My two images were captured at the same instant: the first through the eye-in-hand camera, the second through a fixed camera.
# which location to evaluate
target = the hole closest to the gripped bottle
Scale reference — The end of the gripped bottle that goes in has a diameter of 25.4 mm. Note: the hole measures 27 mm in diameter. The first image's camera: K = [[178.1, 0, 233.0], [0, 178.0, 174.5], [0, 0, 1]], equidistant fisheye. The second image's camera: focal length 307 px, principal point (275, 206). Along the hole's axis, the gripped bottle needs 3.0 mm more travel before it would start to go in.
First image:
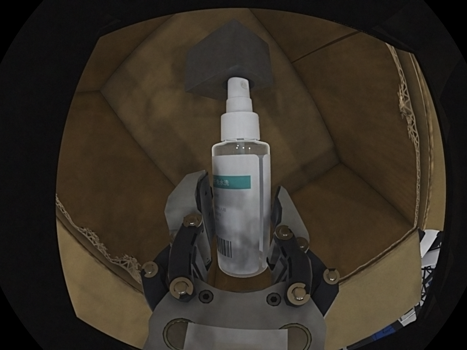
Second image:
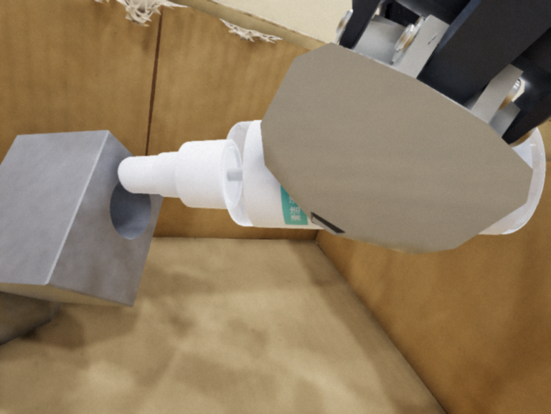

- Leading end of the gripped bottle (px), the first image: (238, 80)
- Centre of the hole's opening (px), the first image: (238, 85)
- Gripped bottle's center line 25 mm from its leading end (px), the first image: (239, 112)
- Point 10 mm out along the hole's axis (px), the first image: (238, 96)
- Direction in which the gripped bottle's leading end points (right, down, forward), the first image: [-0.03, -1.00, -0.09]
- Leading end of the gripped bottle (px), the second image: (129, 175)
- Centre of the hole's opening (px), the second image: (132, 207)
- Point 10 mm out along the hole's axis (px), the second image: (153, 207)
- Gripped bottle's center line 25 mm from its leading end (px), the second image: (185, 174)
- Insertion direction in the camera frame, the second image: [-0.98, 0.00, 0.20]
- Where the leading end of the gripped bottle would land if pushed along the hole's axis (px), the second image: (123, 175)
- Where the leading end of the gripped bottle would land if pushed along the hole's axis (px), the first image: (237, 76)
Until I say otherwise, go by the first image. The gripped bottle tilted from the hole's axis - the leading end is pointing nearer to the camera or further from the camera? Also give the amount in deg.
1.0 deg nearer
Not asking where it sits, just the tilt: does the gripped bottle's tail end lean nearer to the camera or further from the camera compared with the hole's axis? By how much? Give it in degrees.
1.0 deg further
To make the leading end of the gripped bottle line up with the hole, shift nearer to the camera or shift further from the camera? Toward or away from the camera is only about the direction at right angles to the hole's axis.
Further
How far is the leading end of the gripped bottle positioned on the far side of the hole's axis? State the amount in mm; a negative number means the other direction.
-14.8
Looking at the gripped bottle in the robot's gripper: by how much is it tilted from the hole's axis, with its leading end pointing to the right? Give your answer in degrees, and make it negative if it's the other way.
0.1
